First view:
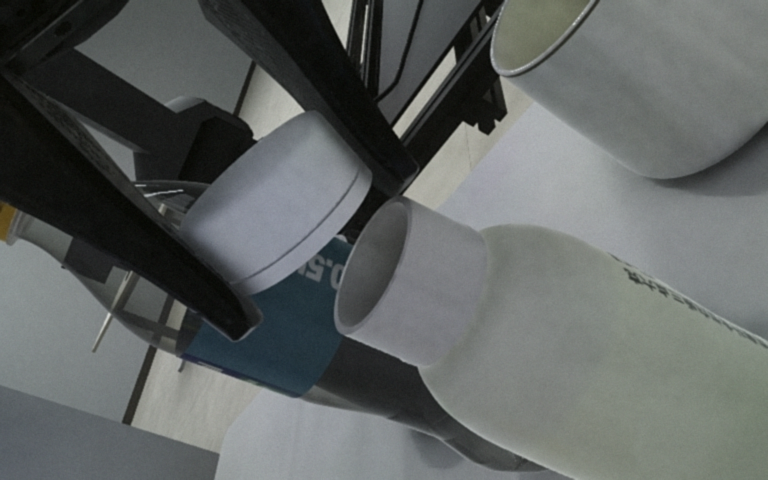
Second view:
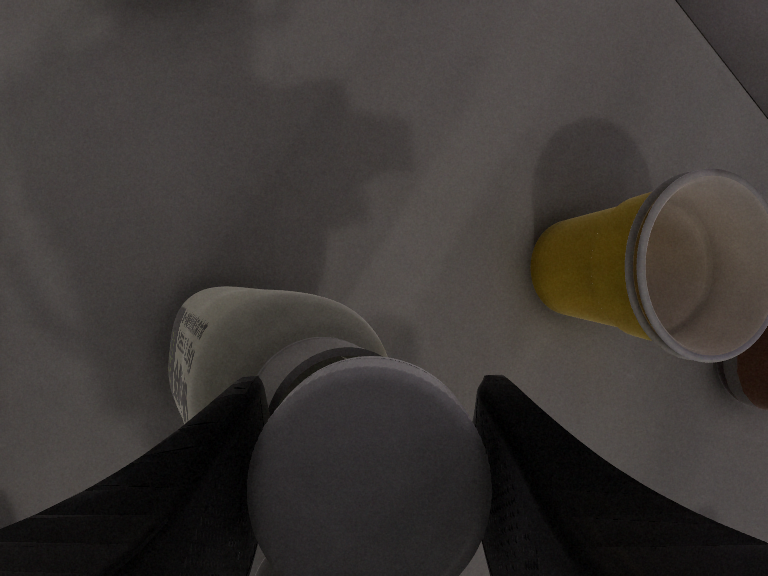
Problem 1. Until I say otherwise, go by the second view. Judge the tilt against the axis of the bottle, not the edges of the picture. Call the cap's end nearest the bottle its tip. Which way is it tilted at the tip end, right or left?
right
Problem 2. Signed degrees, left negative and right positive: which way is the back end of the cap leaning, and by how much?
-22°
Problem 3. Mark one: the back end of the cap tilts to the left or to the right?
left
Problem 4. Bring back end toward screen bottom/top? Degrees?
Toward screen bottom, 3°
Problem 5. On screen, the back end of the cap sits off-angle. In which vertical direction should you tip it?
Down
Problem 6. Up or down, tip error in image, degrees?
Down 3°
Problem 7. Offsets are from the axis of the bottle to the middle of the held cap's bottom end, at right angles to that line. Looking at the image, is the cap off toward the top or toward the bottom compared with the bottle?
It's off toward the bottom of the image.
